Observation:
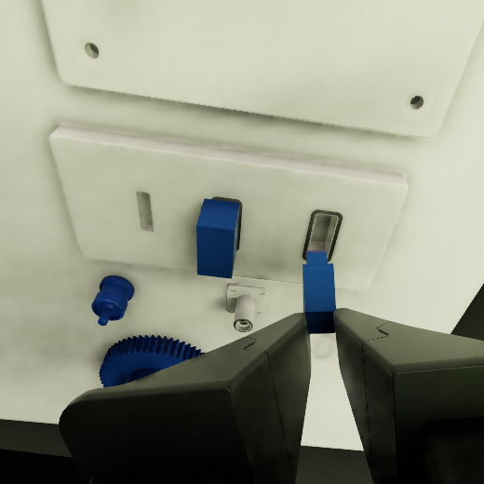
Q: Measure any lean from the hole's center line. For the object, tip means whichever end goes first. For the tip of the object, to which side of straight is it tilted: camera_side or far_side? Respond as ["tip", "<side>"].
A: ["tip", "far_side"]
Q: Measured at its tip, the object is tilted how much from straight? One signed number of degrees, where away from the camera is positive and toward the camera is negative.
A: +4°
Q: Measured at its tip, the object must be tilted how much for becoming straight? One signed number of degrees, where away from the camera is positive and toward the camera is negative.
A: -4°
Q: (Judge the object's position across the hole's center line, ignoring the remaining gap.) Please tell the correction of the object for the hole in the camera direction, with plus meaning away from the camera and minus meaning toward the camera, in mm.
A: -4 mm
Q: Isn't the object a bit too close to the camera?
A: No
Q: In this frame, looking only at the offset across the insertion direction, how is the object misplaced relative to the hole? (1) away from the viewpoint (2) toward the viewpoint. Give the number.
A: 1
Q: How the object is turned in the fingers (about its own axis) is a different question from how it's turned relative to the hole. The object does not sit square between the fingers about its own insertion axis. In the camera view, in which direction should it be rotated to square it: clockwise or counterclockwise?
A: Counterclockwise
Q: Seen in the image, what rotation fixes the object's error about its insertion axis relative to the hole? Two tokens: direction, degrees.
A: clockwise 10
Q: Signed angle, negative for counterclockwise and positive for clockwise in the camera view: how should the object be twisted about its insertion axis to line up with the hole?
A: 10°
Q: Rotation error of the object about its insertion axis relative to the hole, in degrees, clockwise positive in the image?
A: -10
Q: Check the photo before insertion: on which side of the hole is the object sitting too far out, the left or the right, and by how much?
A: The left, 3 mm
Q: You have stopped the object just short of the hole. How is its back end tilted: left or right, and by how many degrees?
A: Right, 2°
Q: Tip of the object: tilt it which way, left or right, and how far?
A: 2° to the right
